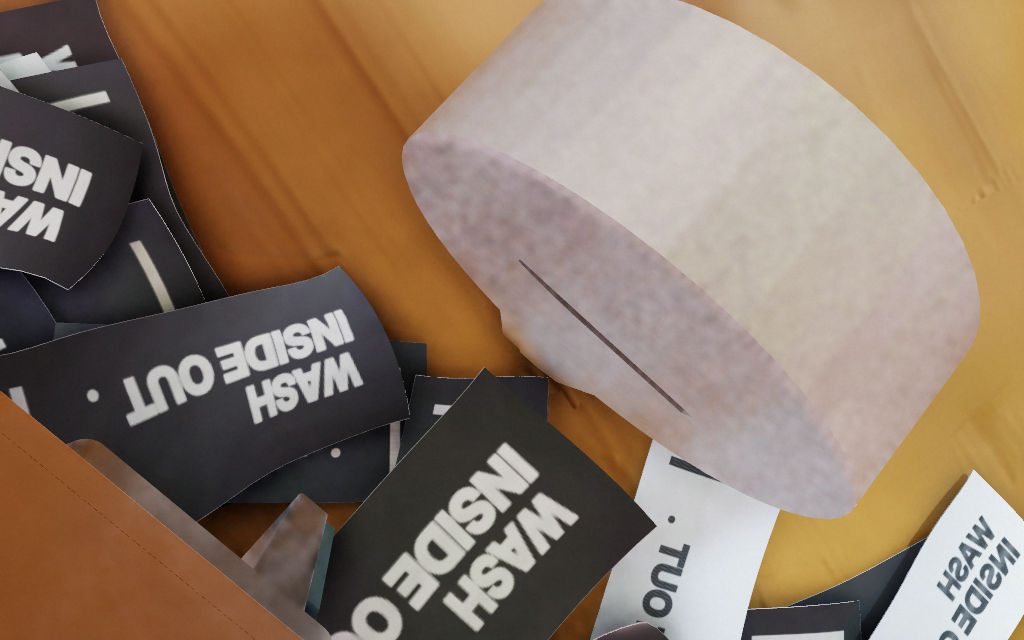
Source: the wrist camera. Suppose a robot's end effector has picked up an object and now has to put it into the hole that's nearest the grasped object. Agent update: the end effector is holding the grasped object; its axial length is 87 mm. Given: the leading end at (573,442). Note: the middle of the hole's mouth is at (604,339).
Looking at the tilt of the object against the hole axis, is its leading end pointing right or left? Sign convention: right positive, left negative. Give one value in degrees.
1
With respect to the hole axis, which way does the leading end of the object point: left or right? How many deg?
1° right
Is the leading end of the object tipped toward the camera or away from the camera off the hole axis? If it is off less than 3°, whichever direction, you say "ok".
Toward
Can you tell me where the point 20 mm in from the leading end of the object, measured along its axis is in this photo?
(495,533)
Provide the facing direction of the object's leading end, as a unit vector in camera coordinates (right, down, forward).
[0.66, -0.74, 0.12]
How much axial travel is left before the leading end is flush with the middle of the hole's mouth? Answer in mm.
18 mm
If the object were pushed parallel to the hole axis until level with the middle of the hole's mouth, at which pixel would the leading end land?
(637,365)
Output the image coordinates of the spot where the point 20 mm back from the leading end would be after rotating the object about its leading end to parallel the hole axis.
(496,535)
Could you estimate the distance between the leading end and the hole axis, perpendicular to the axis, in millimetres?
7
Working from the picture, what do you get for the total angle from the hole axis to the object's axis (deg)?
4
